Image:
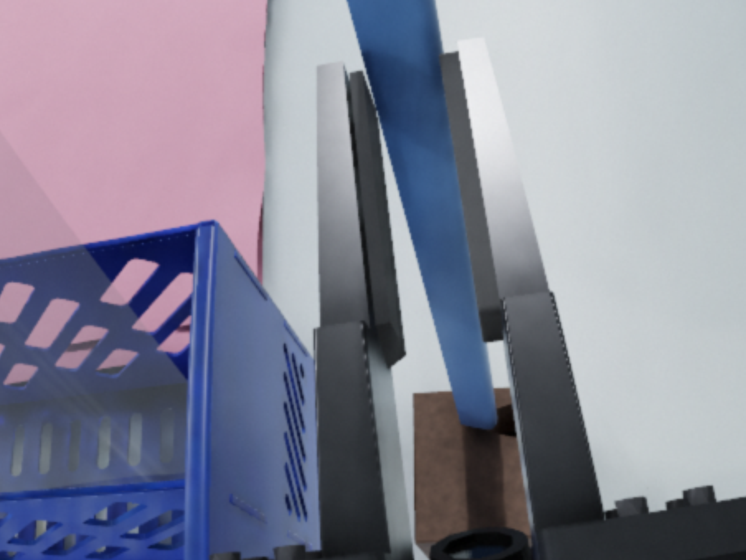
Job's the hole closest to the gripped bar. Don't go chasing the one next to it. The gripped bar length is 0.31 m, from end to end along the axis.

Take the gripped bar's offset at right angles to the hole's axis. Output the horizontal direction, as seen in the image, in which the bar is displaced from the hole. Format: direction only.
left

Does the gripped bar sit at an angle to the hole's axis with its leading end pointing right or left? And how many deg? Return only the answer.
Left, 1 deg

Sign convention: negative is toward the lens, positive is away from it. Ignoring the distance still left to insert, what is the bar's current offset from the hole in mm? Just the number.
2

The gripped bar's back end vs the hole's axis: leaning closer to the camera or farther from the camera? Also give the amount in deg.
0 deg

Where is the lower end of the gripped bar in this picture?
(478, 419)

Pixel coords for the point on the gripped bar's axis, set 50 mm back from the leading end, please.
(468, 364)

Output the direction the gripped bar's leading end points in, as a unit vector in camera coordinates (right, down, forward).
[0.12, 0.35, 0.93]

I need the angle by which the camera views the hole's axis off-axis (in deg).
18 deg

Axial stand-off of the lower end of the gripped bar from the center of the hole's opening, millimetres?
3 mm

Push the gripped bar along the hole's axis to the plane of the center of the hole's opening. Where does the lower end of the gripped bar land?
(479, 421)

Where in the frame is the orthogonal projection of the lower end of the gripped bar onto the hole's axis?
(505, 418)
